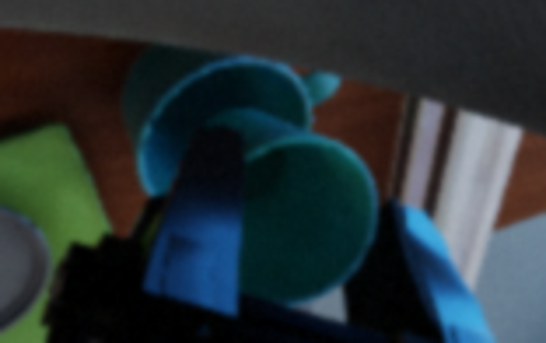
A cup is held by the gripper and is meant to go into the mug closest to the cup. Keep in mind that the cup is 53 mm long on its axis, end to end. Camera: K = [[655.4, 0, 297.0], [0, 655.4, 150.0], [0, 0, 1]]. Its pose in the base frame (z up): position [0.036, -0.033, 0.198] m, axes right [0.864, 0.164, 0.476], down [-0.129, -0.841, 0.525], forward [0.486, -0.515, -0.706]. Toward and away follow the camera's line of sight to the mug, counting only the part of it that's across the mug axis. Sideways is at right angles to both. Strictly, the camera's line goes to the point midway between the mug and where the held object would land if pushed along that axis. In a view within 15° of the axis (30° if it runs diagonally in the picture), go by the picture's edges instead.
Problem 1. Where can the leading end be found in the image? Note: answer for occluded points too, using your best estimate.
(238, 156)
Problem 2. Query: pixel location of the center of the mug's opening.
(230, 145)
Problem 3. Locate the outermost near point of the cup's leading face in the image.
(209, 118)
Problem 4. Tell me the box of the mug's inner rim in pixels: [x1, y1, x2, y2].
[144, 64, 307, 216]
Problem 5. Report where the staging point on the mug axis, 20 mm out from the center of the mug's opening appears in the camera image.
(258, 181)
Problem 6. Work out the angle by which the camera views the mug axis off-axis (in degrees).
41.0
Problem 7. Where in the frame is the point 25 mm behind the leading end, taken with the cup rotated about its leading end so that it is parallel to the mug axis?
(276, 205)
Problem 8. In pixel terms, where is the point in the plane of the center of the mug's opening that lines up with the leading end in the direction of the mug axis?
(229, 144)
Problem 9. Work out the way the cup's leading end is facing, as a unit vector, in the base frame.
[0.20, -0.28, -0.94]
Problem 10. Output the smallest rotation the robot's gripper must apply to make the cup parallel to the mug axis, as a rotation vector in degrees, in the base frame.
[16, 12, 0]
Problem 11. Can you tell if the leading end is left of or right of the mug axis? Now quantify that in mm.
0.1 mm left
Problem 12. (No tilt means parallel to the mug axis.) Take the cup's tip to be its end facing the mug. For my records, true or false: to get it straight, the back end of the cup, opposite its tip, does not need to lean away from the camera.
False
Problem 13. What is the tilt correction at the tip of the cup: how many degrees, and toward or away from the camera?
20.0° toward the camera
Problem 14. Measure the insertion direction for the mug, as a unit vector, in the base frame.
[0.00, 0.00, -1.00]
